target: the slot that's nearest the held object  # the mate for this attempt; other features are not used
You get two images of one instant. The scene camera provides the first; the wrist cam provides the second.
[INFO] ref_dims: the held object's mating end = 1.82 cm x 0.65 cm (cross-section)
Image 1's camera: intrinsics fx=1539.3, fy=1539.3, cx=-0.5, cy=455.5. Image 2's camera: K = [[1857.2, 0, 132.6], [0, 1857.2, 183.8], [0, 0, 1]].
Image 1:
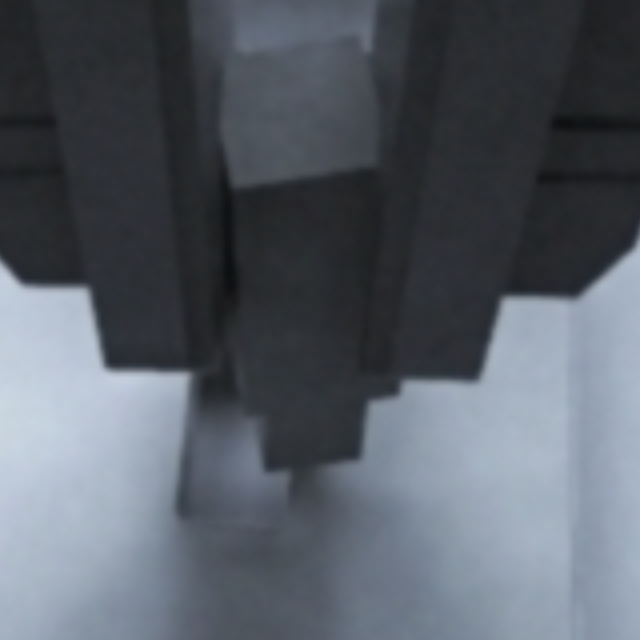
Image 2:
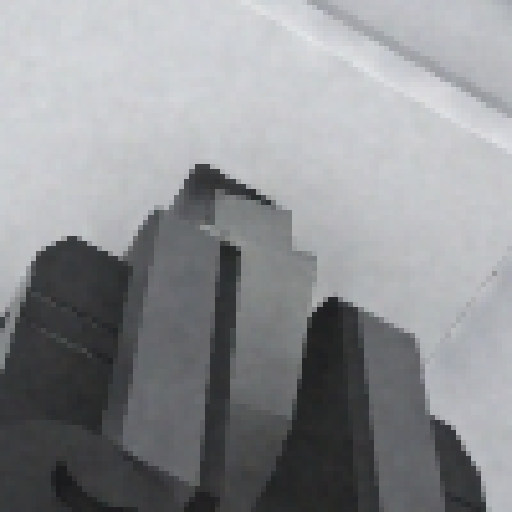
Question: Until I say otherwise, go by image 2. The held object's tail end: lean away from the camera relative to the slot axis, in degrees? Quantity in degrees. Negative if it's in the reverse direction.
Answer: -1
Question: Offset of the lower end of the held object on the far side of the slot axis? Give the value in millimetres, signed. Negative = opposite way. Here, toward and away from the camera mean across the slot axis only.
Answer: -0.2
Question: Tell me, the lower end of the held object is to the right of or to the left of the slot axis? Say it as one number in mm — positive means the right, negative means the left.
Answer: 3.7
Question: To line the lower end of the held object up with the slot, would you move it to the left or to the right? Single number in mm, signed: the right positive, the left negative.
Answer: -3.7
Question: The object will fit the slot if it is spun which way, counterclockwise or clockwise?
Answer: clockwise
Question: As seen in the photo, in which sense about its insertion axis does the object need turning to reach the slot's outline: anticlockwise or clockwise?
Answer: clockwise
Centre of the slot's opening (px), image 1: (241, 400)
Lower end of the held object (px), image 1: (289, 353)
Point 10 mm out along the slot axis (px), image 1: (240, 325)
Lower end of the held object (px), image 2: (222, 295)
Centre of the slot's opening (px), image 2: (180, 273)
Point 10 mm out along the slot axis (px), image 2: (174, 328)
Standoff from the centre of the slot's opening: 3.9 mm
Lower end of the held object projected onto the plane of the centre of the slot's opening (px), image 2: (223, 274)
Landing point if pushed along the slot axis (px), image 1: (288, 381)
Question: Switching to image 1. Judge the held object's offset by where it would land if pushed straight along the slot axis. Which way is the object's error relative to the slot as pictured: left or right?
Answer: Right
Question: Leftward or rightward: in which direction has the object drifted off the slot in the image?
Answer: Rightward
